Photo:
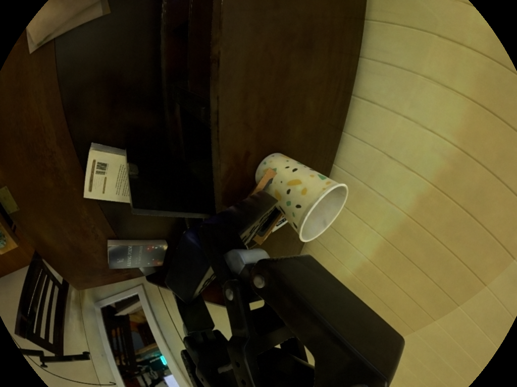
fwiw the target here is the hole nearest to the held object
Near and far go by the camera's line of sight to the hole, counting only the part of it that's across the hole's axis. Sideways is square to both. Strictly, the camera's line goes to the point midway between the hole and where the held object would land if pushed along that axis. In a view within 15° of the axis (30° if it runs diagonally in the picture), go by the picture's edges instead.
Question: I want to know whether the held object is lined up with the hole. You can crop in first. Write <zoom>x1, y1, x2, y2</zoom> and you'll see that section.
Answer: <zoom>150, 140, 340, 330</zoom>
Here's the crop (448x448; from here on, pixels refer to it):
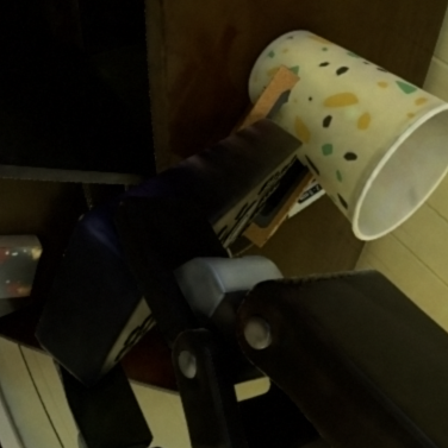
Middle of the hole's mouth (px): (275, 160)
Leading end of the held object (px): (258, 172)
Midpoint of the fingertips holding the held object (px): (108, 275)
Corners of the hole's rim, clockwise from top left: (285, 98), (330, 130), (266, 218), (225, 187)
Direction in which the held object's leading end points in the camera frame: [0.33, -0.19, 0.92]
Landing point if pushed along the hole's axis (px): (269, 165)
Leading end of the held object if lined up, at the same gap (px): (265, 166)

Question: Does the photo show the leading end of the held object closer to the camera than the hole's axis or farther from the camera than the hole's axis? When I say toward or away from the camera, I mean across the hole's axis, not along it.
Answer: Farther

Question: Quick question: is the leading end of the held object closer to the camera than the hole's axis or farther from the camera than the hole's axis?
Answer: Farther

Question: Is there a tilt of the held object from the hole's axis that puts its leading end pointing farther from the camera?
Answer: No

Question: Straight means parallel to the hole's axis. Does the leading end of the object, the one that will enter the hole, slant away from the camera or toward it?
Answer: toward

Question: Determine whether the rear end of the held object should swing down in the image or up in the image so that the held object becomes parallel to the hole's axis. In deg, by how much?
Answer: Up, 4.4 degrees

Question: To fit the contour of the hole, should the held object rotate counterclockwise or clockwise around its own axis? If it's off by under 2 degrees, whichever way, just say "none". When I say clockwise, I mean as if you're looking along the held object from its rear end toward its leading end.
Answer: none
